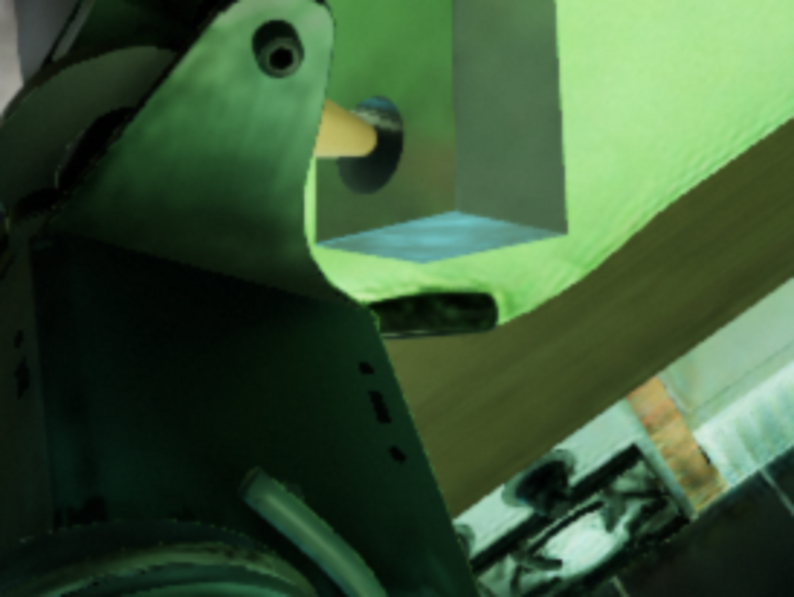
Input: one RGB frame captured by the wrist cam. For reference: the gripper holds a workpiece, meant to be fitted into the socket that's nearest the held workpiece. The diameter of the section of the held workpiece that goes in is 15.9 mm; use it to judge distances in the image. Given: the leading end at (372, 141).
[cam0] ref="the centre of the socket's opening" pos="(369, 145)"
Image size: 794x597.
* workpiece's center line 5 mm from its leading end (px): (350, 135)
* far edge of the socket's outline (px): (338, 137)
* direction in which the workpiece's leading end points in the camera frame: [0.78, 0.25, 0.58]
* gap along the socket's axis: 0.0025 m
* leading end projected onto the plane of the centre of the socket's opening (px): (382, 144)
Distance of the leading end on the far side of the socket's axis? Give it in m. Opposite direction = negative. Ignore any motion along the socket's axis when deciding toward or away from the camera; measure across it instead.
-0.0036
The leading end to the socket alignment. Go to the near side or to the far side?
far side
